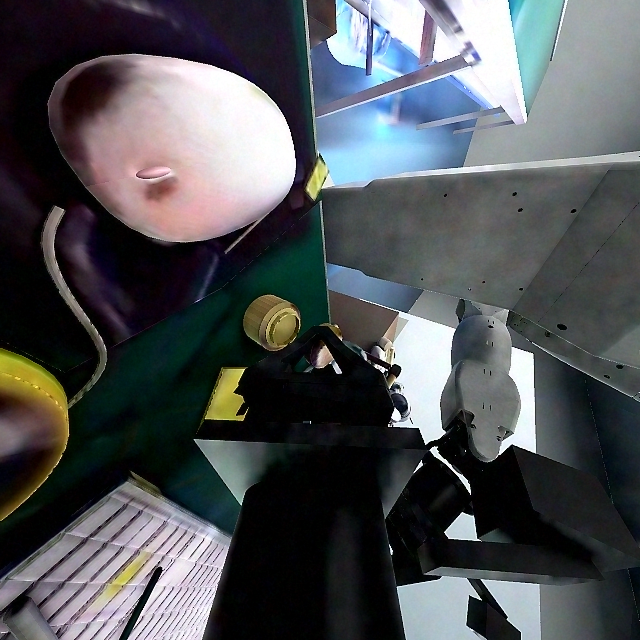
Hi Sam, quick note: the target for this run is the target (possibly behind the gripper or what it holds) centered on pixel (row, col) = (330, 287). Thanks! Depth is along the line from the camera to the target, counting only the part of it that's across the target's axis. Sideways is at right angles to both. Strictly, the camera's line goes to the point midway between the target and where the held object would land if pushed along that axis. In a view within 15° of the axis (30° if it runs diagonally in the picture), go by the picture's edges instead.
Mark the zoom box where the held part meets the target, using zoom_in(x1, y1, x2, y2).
zoom_in(250, 270, 360, 380)
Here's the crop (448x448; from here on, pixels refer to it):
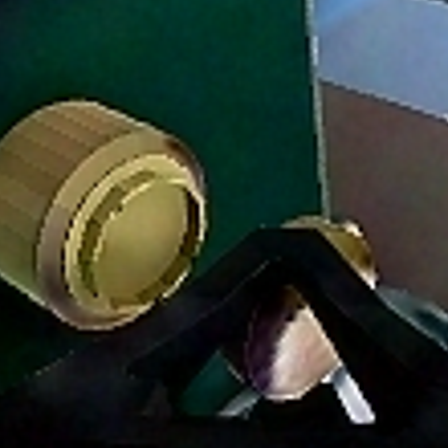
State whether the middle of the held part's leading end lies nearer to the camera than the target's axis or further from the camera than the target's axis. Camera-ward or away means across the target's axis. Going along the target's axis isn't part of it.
further
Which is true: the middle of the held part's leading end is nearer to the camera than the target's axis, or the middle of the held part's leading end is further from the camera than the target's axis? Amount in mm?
further, 13.5 mm
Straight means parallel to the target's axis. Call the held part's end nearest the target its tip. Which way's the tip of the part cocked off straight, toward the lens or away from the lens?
Away
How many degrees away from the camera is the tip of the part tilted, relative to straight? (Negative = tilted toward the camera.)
7°
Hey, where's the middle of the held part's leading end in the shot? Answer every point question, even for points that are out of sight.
(288, 300)
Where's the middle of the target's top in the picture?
(152, 245)
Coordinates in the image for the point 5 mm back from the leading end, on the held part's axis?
(304, 310)
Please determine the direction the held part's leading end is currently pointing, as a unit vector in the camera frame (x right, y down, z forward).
[-0.69, -0.33, 0.65]
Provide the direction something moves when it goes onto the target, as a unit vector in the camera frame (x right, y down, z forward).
[-0.76, -0.34, 0.54]
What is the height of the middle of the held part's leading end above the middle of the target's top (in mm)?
30.7 mm
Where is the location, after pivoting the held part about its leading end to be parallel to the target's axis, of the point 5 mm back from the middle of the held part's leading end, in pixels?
(305, 310)
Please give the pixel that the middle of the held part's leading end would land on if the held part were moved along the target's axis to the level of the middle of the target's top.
(192, 248)
